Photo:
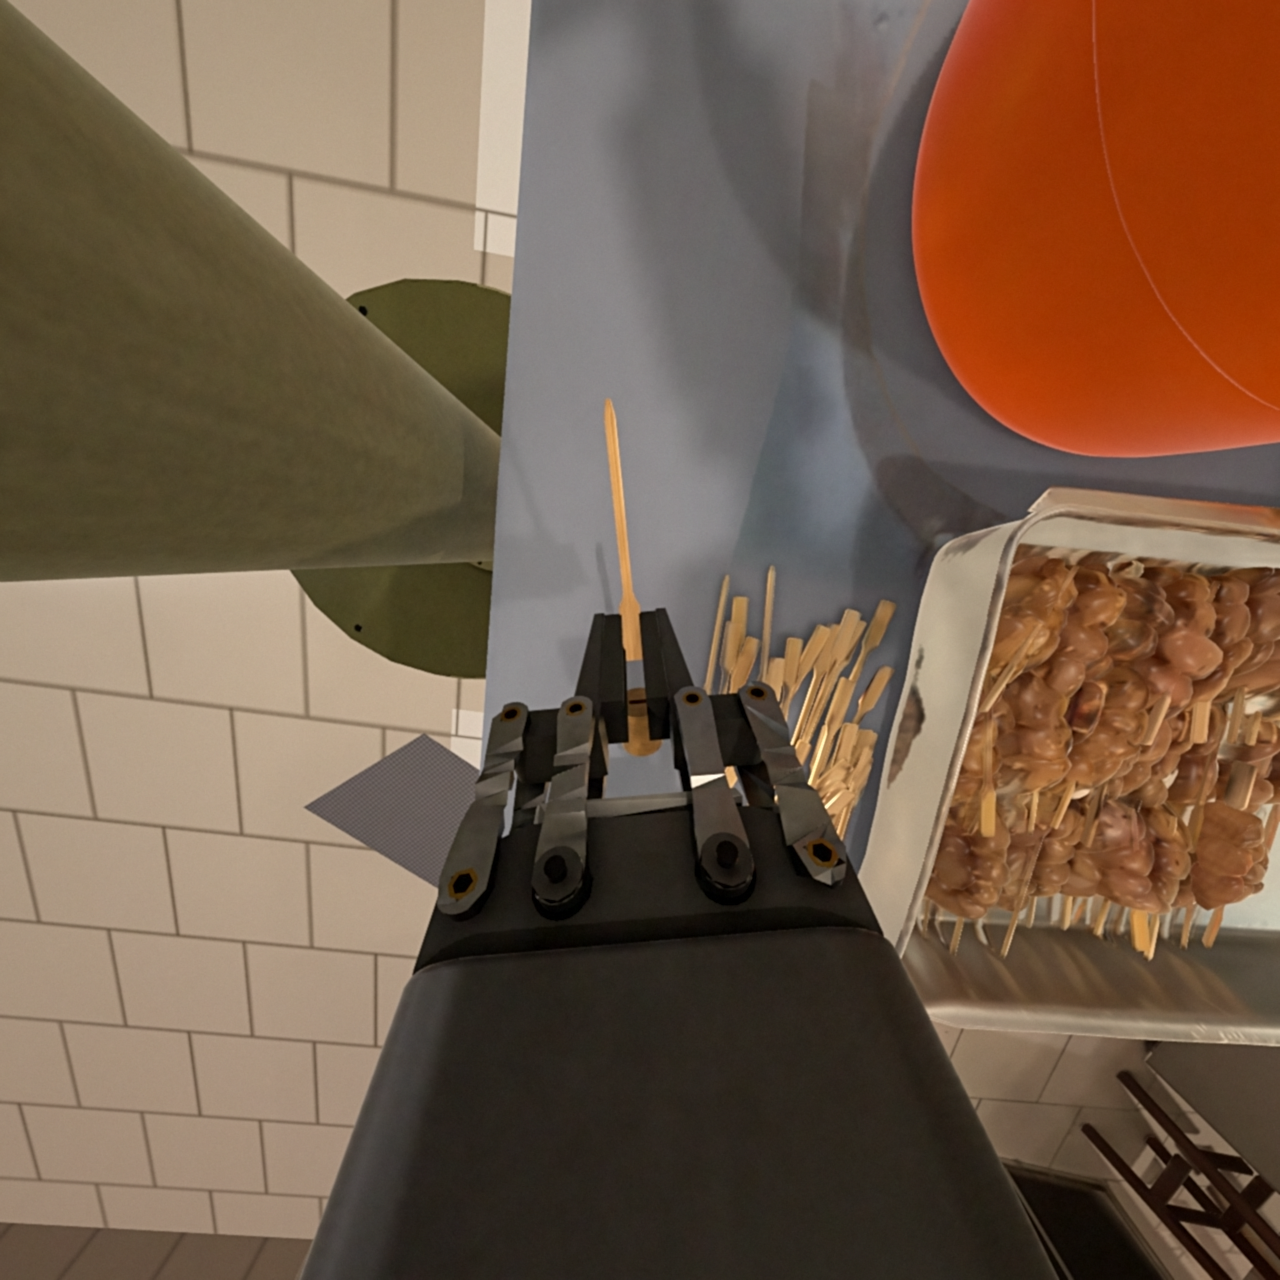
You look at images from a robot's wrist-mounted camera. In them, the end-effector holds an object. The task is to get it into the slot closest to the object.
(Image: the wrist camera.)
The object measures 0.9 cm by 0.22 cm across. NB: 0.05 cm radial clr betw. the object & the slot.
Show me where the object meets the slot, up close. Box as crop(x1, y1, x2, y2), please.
crop(570, 570, 730, 730)
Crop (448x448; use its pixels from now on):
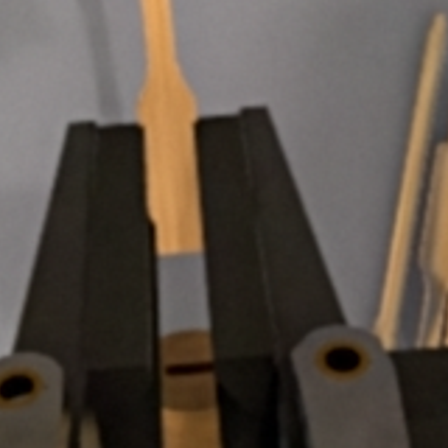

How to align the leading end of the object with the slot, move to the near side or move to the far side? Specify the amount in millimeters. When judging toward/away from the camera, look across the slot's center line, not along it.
Near side, 1.9 mm

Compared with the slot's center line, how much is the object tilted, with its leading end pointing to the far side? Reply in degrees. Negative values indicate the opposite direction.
0

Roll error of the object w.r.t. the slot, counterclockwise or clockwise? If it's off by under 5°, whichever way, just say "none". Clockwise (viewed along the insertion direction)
none
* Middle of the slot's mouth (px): (192, 368)
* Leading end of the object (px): (181, 248)
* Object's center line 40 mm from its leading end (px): (159, 32)
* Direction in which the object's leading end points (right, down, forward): [0.08, 0.83, 0.55]
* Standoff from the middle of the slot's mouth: 25.5 mm
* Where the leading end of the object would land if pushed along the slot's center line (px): (191, 361)
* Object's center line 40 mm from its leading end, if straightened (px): (160, 32)
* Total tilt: 0°
